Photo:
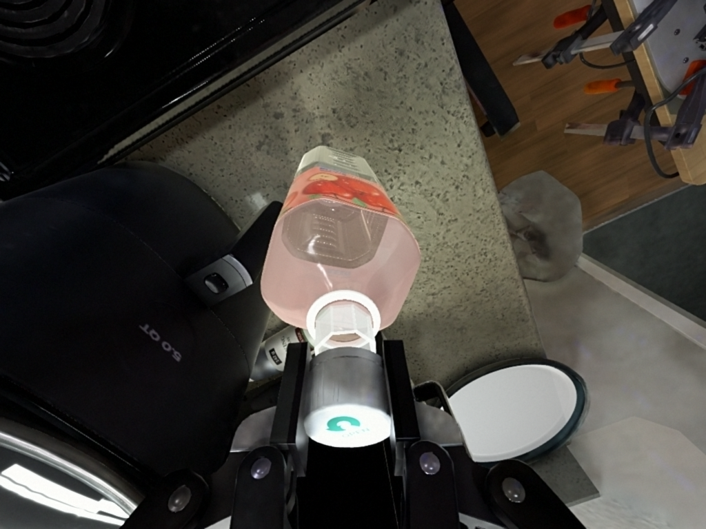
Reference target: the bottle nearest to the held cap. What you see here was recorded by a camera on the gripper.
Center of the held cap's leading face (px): [347, 372]
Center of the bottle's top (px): [346, 355]
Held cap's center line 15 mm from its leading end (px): [347, 411]
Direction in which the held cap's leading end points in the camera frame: [-0.01, -0.61, 0.79]
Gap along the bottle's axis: 5.2 mm
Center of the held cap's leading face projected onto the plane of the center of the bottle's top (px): [347, 362]
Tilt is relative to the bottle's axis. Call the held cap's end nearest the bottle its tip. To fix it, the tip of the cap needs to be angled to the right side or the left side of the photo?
It needs to be angled to the left side.
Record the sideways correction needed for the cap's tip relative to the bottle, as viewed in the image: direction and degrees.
Left, 4°
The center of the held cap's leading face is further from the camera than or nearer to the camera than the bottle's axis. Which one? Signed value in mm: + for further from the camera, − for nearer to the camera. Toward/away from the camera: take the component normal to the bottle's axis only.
3.8
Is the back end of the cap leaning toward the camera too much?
No
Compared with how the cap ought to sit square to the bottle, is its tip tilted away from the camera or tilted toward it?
Toward it
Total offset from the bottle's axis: 3.9 mm
